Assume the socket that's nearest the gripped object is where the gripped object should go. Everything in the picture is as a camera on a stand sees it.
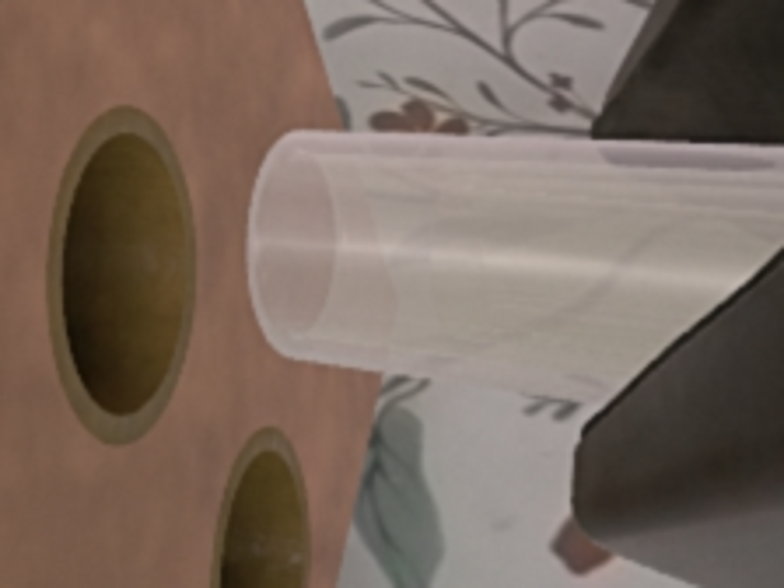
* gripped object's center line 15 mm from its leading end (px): (531, 262)

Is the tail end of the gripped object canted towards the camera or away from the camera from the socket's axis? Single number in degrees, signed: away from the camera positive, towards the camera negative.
-6
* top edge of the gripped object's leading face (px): (300, 131)
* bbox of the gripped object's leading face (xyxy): [245, 130, 342, 357]
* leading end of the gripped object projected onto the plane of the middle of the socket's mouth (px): (179, 237)
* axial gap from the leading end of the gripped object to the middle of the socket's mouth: 8.7 mm
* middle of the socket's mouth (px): (129, 271)
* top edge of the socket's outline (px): (133, 133)
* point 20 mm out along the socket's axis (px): (444, 290)

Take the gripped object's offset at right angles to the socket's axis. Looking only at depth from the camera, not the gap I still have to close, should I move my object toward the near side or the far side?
Toward the near side.

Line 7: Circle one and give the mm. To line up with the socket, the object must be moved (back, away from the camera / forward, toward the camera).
Forward, toward the camera, 7.8 mm

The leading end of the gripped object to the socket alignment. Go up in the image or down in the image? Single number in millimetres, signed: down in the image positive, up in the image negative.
2.4

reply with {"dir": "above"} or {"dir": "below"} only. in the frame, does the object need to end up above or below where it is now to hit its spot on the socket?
{"dir": "below"}
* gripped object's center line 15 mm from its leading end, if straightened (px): (536, 253)
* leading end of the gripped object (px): (297, 242)
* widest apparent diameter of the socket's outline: 283 px
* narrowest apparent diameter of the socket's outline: 125 px
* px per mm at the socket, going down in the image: 15.5
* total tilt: 6°
